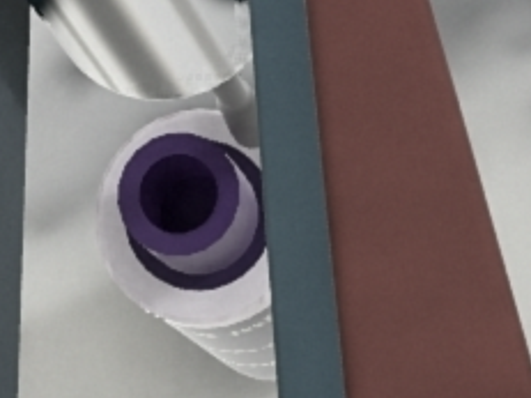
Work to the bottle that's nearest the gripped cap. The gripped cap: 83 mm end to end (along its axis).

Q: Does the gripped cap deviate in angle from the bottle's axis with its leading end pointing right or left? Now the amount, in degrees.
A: Right, 1°
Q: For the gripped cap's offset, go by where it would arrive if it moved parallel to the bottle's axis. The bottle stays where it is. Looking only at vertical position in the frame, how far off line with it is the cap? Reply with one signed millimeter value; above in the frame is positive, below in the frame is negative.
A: +4.6 mm
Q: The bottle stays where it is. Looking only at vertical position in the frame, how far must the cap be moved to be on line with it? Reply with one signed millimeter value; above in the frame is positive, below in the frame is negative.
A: -4.6 mm
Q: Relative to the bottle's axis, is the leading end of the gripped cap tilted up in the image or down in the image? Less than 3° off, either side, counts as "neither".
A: neither
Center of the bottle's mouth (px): [178, 193]
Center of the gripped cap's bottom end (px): [252, 126]
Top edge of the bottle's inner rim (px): [178, 154]
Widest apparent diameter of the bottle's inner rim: 80 px
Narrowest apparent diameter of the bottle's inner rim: 78 px
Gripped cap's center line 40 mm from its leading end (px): [181, 12]
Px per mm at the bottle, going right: 11.1
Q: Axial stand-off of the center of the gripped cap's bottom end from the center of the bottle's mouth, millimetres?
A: Hard to tell when looking along the axis: probably 0 to 15 mm. A look from the side would settle it.
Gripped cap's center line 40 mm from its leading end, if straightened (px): [188, 13]
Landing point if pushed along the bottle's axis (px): [260, 140]
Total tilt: 1°
